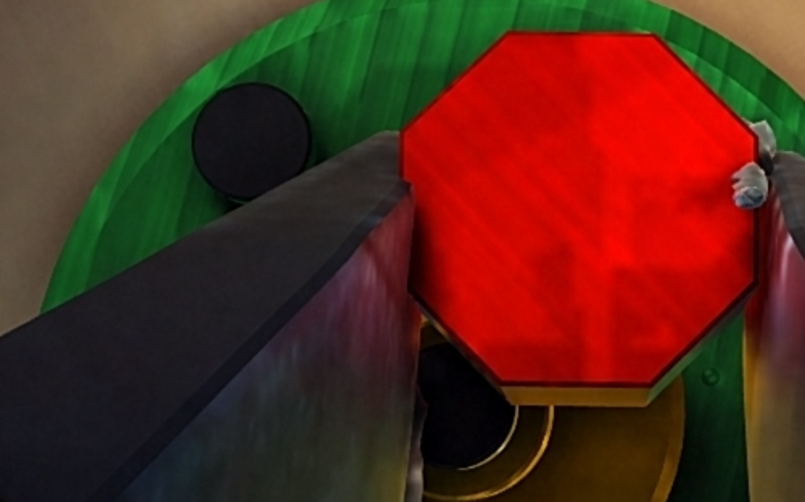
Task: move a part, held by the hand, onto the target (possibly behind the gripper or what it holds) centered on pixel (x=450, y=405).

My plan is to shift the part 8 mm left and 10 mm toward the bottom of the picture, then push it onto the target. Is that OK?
No. Tilt the part's back end 2.2° toward the bottom of the picture, pivoting on its leading end. Then make that move, and guide it straight on.

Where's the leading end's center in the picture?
[580, 247]

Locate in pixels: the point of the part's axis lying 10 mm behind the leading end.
[579, 220]

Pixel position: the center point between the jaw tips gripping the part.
[580, 220]

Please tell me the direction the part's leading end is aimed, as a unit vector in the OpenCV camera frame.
[-0.02, 0.14, 0.99]

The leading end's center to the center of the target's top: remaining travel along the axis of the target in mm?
Unclear from nearly end-on: roughly 0 to 12 mm. A side view would settle it.

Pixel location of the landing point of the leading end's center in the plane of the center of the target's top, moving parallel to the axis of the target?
[580, 248]

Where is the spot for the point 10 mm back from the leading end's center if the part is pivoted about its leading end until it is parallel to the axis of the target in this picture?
[576, 227]
